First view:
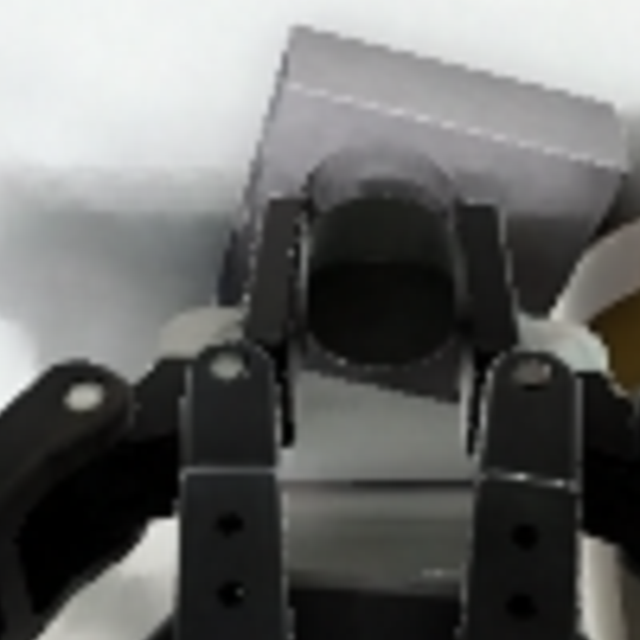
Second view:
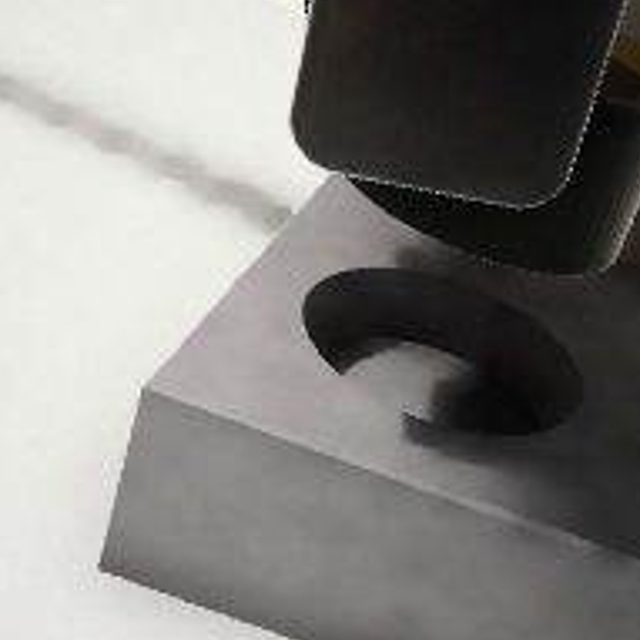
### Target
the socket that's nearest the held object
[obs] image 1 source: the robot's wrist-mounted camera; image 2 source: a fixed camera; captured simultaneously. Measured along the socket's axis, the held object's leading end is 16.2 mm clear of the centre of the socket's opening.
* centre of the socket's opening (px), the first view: (379, 206)
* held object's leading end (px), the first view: (380, 255)
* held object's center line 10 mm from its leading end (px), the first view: (379, 296)
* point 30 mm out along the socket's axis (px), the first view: (376, 319)
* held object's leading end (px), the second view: (478, 196)
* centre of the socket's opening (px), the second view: (447, 343)
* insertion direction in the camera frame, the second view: [-0.35, 0.84, 0.41]
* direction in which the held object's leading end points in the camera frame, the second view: [-0.38, 0.84, 0.40]
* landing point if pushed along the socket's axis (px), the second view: (426, 337)
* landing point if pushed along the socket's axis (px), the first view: (381, 197)
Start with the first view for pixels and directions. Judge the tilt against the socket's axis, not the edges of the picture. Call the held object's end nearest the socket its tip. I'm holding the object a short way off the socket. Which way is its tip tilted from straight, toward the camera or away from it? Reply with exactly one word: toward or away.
toward
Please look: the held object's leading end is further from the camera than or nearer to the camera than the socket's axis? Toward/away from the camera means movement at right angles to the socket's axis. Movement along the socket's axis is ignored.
nearer
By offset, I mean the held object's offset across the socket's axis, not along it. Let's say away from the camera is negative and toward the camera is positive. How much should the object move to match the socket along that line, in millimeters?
-2.2 mm
